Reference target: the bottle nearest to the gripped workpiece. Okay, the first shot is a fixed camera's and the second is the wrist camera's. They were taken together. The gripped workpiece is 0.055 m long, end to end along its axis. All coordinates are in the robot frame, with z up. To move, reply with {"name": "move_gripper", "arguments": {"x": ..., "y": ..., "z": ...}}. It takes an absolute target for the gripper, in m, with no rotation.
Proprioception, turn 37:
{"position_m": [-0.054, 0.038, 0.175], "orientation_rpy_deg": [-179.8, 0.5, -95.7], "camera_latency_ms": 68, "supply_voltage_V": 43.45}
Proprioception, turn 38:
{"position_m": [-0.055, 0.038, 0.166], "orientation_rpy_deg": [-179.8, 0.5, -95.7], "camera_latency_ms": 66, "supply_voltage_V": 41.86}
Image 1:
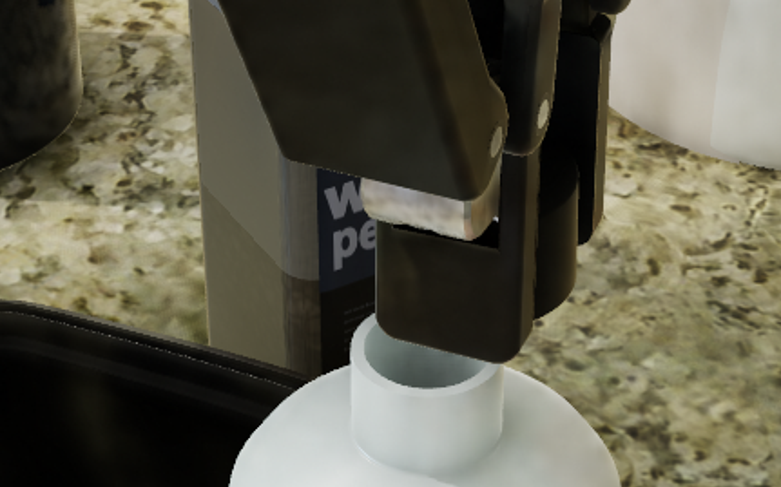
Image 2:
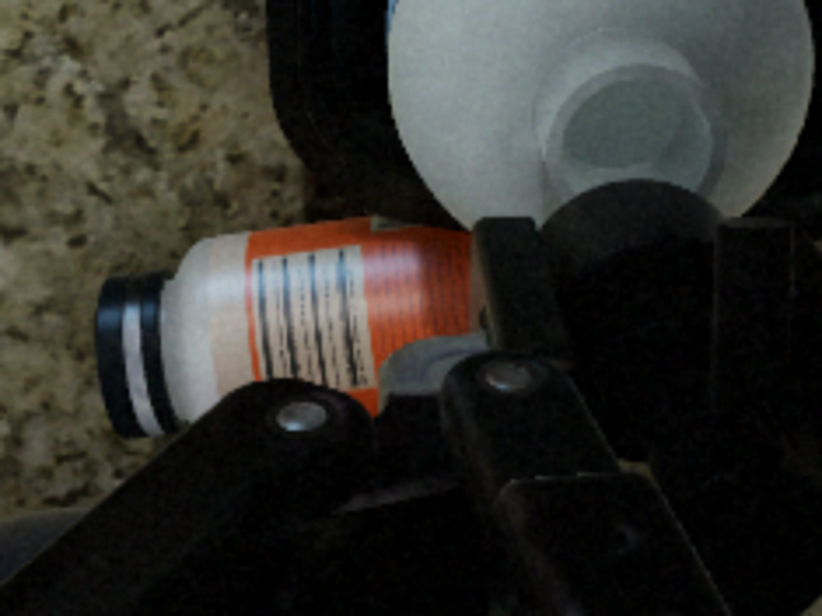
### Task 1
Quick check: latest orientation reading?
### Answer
[-179.8, 0.5, -95.7]
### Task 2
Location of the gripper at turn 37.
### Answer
[-0.054, 0.038, 0.175]
